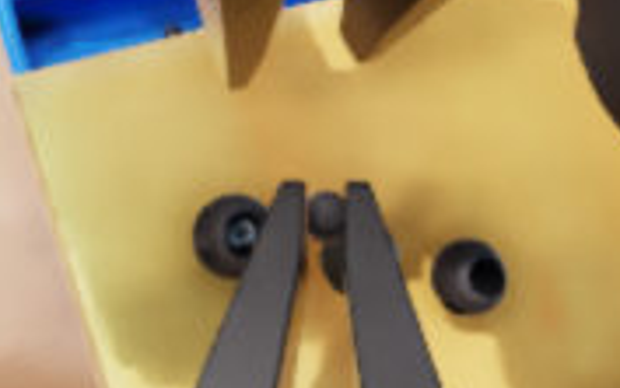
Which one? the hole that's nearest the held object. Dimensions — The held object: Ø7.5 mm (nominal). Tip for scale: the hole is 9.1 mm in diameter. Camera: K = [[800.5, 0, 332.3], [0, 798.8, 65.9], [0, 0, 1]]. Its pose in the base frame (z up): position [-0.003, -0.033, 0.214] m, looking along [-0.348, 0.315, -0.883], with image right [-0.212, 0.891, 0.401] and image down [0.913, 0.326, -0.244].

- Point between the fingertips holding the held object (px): (322, 190)
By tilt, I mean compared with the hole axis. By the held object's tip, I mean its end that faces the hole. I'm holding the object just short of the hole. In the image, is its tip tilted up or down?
Down
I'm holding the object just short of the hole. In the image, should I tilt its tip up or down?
Up
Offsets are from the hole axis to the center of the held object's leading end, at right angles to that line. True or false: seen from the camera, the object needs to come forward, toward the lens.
True
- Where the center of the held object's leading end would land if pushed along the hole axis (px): (285, 232)
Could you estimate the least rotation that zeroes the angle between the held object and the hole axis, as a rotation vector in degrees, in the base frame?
[-25, 0, 0]
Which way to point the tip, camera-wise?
Toward the camera.
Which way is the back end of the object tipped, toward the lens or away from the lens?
Toward the lens
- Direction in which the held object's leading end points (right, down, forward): [0.02, 0.36, 0.93]
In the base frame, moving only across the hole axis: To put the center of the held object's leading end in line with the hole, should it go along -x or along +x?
+x
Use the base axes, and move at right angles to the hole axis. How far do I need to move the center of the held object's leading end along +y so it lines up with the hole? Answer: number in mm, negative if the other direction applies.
-8.2
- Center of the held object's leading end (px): (328, 225)
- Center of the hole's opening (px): (245, 234)
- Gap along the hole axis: 22.5 mm
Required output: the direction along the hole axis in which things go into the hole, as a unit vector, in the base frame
[0.00, 0.00, -1.00]
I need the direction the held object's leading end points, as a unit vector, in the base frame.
[0.00, 0.43, -0.90]
